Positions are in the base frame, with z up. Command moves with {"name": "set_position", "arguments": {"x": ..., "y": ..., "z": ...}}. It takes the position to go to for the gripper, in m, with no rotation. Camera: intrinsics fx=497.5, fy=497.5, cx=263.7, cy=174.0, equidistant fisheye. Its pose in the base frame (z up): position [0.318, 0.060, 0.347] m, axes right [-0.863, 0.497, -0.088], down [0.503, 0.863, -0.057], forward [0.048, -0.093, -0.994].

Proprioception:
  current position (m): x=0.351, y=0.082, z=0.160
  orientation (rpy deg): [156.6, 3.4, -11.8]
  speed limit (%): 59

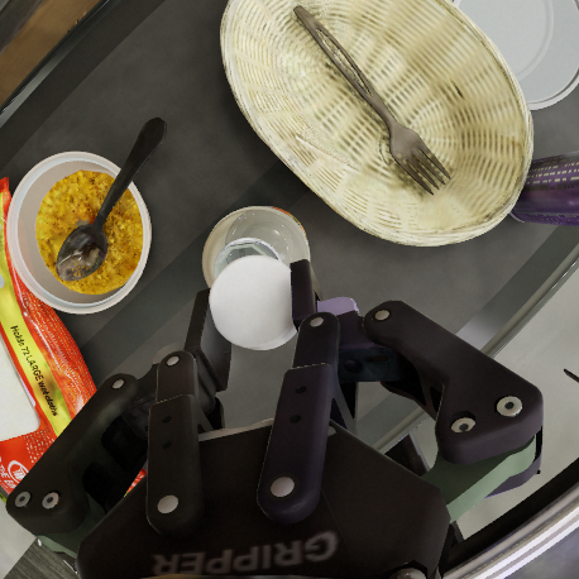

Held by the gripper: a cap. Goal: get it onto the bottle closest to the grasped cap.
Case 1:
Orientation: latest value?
[156.6, 3.4, -11.8]

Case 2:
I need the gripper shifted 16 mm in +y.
{"name": "set_position", "arguments": {"x": 0.351, "y": 0.098, "z": 0.160}}

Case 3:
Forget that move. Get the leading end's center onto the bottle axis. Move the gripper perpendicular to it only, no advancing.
{"name": "set_position", "arguments": {"x": 0.358, "y": 0.071, "z": 0.160}}
